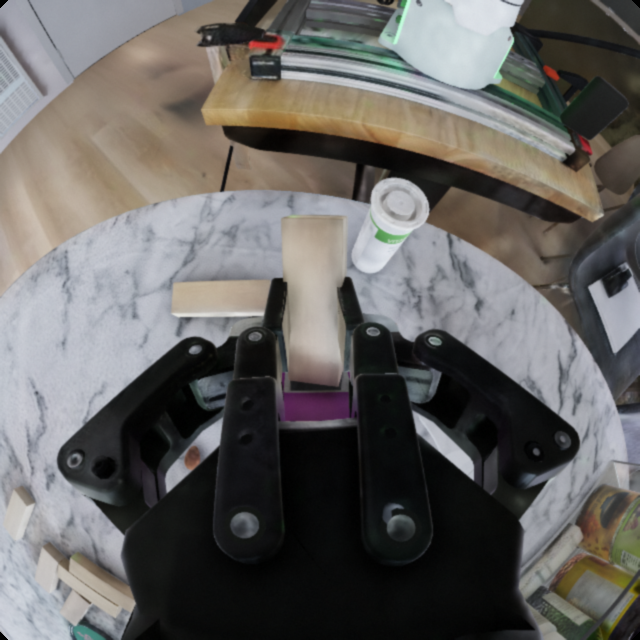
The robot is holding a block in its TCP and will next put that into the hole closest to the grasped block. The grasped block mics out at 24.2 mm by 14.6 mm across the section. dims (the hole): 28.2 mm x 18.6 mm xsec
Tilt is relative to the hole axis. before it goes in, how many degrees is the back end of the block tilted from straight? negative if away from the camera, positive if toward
+4°

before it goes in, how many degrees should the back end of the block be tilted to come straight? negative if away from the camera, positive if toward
-4°

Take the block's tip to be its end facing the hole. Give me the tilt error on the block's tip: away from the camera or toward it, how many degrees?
Away from the camera, 4°

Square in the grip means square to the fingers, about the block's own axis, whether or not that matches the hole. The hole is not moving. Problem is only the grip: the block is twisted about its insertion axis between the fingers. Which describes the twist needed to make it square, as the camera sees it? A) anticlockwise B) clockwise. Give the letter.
A

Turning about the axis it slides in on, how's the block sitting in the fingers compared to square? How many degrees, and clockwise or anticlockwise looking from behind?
15 degrees clockwise

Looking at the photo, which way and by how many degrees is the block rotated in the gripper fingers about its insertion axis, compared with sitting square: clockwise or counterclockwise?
clockwise, 15°

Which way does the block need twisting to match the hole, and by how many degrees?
Counterclockwise, 16°

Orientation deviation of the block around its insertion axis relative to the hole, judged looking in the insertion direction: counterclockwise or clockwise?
clockwise

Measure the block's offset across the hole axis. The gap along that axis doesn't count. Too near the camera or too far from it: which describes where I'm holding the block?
Too near the camera.
